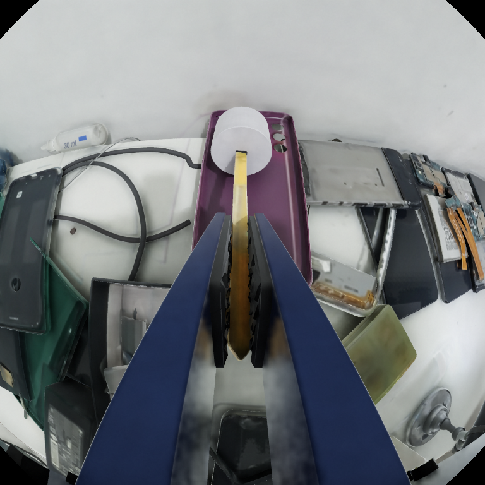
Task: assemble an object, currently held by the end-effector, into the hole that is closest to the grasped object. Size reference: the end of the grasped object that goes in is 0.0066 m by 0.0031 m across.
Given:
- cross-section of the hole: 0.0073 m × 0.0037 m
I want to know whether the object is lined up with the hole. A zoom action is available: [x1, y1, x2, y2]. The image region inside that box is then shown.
[190, 110, 290, 210]
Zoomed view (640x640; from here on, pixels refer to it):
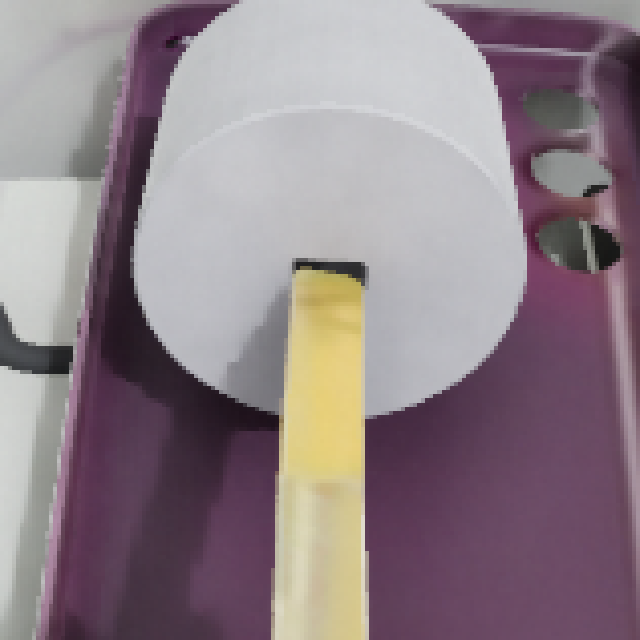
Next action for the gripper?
Tilt the object's back end 7 degrees away from the camera, pivoting on its leading end. Turn it 6 degrees counterclockwise, as seen from its back end. Then guide it straight in.
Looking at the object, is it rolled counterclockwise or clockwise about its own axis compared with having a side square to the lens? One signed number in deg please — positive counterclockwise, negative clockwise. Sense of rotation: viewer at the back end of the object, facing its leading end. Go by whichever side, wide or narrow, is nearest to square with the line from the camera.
-8
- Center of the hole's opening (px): (328, 275)
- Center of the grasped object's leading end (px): (325, 282)
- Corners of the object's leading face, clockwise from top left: (294, 265), (361, 274), (357, 299), (289, 290)
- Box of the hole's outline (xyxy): [289, 258, 368, 293]
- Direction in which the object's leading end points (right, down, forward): [0.00, -0.78, 0.63]
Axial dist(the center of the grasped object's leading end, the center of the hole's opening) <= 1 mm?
Yes
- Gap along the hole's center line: 0.4 mm
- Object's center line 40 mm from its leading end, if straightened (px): (318, 585)
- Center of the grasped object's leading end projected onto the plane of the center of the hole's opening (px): (325, 279)
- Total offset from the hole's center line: 0.5 mm
